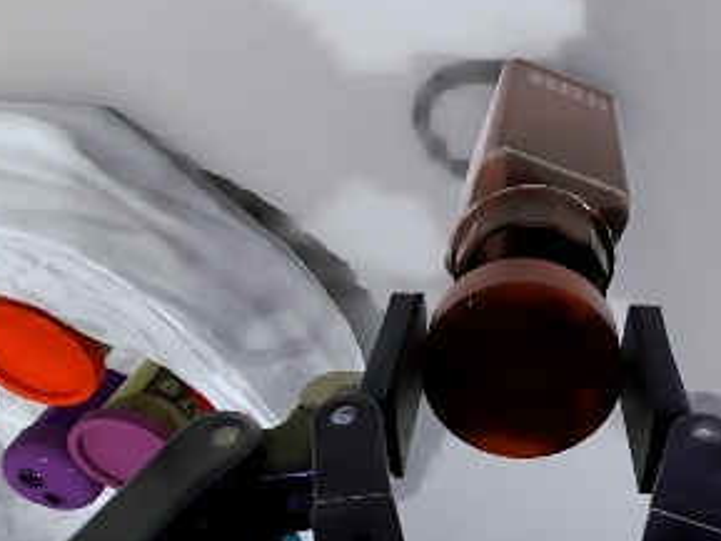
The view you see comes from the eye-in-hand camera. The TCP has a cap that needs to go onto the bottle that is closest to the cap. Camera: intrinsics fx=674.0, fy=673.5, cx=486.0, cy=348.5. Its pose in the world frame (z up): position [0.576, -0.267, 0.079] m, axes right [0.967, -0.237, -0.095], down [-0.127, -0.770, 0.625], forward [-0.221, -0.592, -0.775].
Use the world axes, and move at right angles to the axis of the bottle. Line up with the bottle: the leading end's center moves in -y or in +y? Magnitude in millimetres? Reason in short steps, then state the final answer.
Move right ≈ 0.6 mm, along [0.96, -0.27, 0.00]
Move away from the camera ≈ -5.8 mm, along [-0.27, -0.96, 0.00]
y: 0.6 × -0.27 + -5.8 × -0.96 = 5.4 mm
Answer: +y, 5.4 mm
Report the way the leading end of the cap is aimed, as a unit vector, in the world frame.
[-0.07, -0.19, -0.98]
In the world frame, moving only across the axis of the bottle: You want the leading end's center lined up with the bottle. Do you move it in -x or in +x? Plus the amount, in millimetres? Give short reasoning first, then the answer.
Move right ≈ 0.6 mm, along [0.96, -0.27, 0.00]
Move away from the camera ≈ -5.8 mm, along [-0.27, -0.96, 0.00]
x: 0.6 × 0.96 + -5.8 × -0.27 = 2.1 mm
Answer: +x, 2.1 mm
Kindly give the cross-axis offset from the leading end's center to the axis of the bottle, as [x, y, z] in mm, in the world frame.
[2.2, 5.4, 0.0]
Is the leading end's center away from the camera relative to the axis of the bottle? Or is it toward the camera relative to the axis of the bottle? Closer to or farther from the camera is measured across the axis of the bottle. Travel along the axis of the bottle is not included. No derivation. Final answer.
Away
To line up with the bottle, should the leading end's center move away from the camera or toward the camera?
Toward
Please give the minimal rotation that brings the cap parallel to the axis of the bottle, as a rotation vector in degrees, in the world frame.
[11, -4, 0]
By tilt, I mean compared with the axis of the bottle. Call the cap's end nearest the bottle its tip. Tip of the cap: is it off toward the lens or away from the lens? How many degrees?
Away from the lens, 12°
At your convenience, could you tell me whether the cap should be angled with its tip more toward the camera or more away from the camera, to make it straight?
Toward
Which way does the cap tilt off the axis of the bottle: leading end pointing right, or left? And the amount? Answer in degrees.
Left, 1 degree
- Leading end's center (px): (521, 347)
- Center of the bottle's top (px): (529, 290)
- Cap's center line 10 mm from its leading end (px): (520, 368)
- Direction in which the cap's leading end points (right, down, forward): [0.07, -0.45, 0.89]
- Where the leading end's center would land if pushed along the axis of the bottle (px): (525, 309)
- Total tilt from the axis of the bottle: 12 degrees
